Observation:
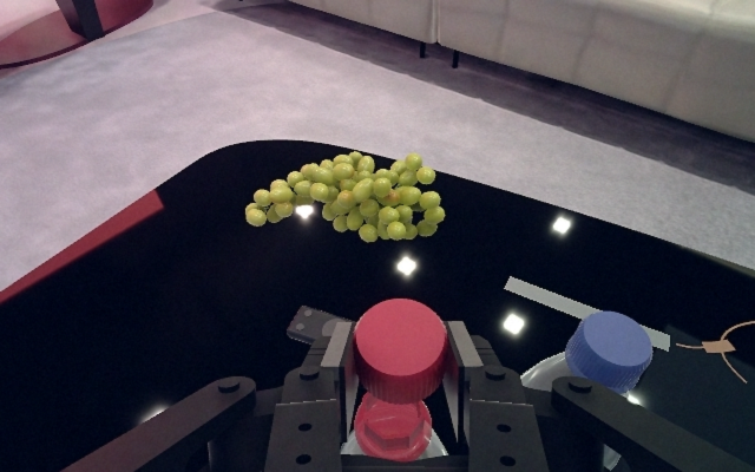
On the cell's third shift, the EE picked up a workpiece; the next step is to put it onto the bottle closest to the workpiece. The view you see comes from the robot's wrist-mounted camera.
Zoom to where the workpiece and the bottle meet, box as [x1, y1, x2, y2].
[270, 240, 470, 440]
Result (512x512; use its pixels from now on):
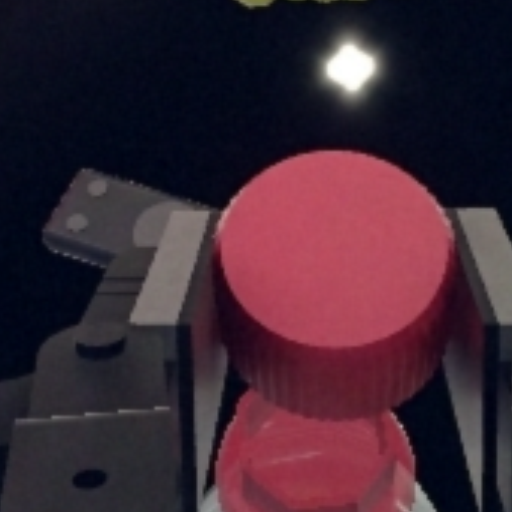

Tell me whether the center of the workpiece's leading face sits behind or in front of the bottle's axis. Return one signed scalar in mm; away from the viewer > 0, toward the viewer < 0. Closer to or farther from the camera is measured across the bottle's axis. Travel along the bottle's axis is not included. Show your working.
Lower end at (334, 307), bottle at (315, 427)
Gap along the axis ≈ 33.9 mm
Pushed straight on, it lands at (332, 420)
Its miss has a component of 7.6 px away from the viewer
Scale that way ≈ 6.47 px/mm
Offset = 7.6 / 6.47 = 1.2 mm
Answer: 1.2
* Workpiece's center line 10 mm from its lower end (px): (334, 268)
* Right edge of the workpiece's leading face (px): (452, 308)
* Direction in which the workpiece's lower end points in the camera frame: [0.04, 0.69, 0.72]
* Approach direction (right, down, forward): [0.03, 0.70, 0.71]
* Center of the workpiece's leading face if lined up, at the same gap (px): (313, 315)
